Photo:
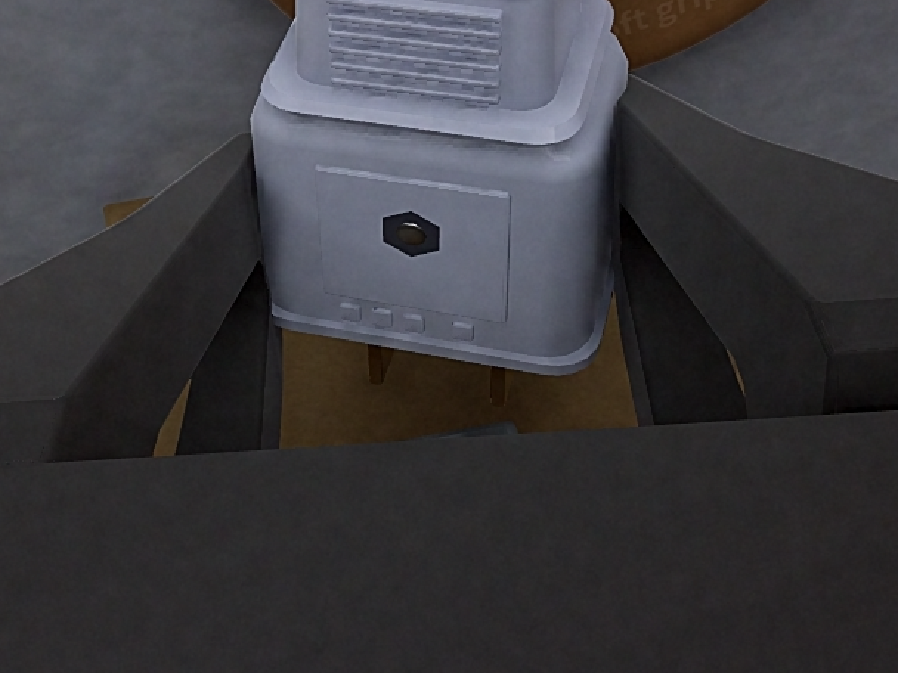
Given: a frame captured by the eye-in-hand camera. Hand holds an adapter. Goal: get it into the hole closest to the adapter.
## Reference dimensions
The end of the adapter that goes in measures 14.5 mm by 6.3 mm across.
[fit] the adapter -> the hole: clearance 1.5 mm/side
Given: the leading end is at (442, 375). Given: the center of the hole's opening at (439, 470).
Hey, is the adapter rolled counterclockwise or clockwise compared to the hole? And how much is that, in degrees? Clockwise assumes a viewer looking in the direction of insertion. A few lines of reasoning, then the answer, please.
Across its leading end, its midline runs from (376, 363) to (510, 388)
Matched to the hole, that would run from (375, 389) to (508, 362)
So it's rolled about 29° clockwise
Final answer: clockwise, 29°

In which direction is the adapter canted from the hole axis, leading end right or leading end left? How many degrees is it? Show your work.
Leading end at (442, 375)
30 mm back along its center line: (440, 158)
If it were straight, that would be at (444, 152)
The difference has a component of 3.9 px left
At about 10.81 px/mm, that's 3.9 / 10.81 = 0.4 mm
Its tail end leans asin(0.4 / 30) = 1° that way, so its leading end points right
Final answer: right, 1°

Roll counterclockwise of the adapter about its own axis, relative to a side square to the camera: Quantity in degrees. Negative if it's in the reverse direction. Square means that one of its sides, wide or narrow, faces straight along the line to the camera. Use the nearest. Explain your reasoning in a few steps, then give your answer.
Across its leading end, its midline runs from (376, 363) to (510, 388)
Square to the camera, that would run from (373, 375) to (511, 375)
So it's rolled about 14° clockwise
Final answer: -14

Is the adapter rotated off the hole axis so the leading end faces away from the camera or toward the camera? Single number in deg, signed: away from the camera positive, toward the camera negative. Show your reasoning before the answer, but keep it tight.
Leading end at (442, 375)
30 mm back along its center line: (440, 158)
If it were straight, that would be at (444, 152)
The difference has a component of 5.2 px toward the camera
At about 6.66 px/mm, that's 5.2 / 6.66 = 0.8 mm
Its tail end leans asin(0.8 / 30) = 2° that way, so its leading end points away from the camera
Final answer: 2

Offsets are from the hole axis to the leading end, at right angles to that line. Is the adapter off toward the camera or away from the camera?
away from the camera

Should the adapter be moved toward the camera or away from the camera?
toward the camera

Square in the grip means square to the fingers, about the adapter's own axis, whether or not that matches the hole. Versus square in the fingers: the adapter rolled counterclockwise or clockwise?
clockwise
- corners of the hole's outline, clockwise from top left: (351, 454), (504, 425), (530, 488), (370, 518)
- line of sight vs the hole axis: 40°
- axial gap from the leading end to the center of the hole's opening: 11.6 mm
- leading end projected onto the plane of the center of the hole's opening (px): (441, 448)
